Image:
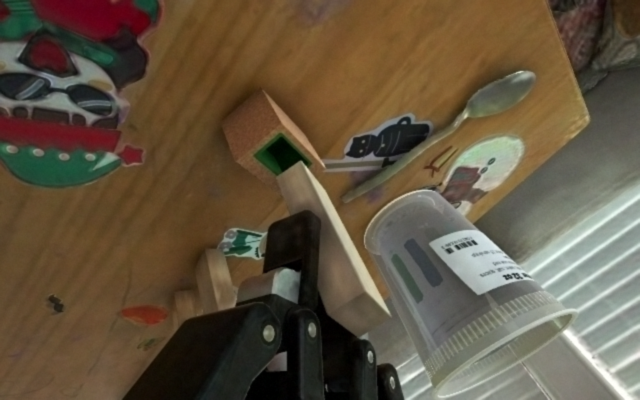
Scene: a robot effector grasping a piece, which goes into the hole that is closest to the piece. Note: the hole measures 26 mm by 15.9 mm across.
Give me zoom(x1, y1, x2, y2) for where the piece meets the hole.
zoom(200, 40, 480, 320)
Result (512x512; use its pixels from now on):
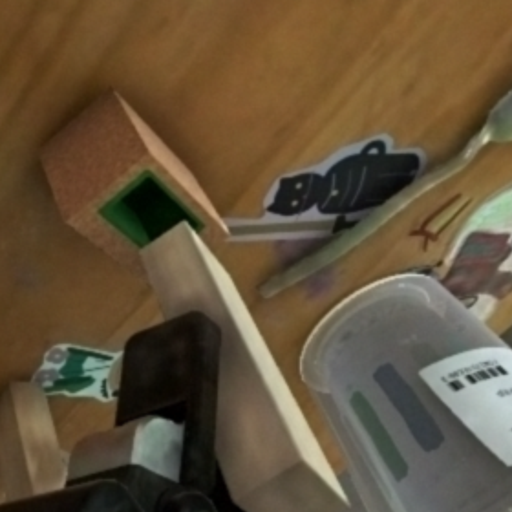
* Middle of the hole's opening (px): (154, 219)
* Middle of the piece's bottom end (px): (185, 263)
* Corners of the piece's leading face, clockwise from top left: (137, 250), (184, 218), (229, 275), (186, 303)
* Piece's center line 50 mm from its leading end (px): (248, 402)
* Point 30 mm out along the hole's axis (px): (190, 288)
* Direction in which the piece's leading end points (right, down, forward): [-0.30, -0.62, 0.73]
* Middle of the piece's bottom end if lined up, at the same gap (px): (178, 266)
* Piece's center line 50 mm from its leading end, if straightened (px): (264, 410)
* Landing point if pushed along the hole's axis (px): (160, 216)
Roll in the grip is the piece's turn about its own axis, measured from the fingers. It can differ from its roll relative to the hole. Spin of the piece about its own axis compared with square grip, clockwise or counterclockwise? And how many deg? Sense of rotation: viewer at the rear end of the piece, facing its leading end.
Clockwise, 6 degrees
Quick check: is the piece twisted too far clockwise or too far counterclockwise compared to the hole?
clockwise
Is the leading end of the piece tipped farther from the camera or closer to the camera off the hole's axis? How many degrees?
Farther, 6 degrees
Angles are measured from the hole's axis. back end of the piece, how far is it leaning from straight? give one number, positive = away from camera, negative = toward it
-6°
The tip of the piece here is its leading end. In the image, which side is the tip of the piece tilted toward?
Right
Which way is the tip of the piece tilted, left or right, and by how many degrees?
Right, 3 degrees
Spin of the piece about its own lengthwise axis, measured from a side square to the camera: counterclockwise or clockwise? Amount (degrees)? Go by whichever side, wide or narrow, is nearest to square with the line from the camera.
Counterclockwise, 12 degrees
